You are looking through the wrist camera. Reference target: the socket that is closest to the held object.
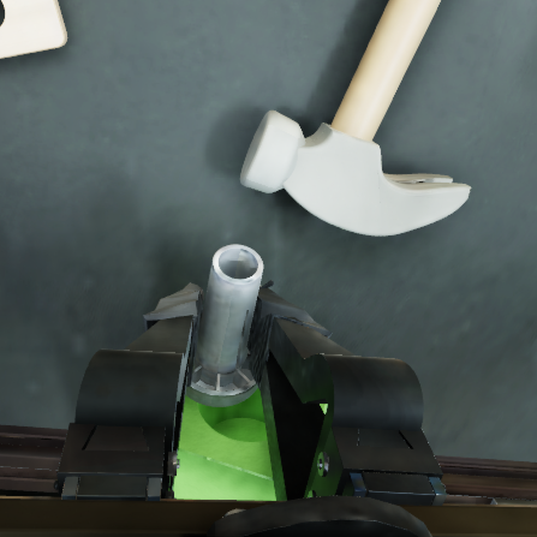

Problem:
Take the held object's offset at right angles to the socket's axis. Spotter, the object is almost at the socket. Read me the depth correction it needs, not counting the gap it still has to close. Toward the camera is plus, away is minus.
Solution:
+10 mm
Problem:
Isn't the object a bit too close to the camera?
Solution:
No
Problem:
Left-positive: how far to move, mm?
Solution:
-11 mm
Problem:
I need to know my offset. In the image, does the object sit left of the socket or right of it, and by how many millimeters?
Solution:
Left of it, 11 mm
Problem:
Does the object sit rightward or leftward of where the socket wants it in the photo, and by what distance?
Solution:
Leftward, 11 mm
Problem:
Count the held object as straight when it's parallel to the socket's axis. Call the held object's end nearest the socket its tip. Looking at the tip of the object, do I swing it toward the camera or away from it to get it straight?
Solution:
Toward
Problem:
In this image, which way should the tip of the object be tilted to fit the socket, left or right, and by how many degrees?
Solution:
Right, 5 degrees
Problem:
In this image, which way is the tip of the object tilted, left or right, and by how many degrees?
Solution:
Left, 5 degrees
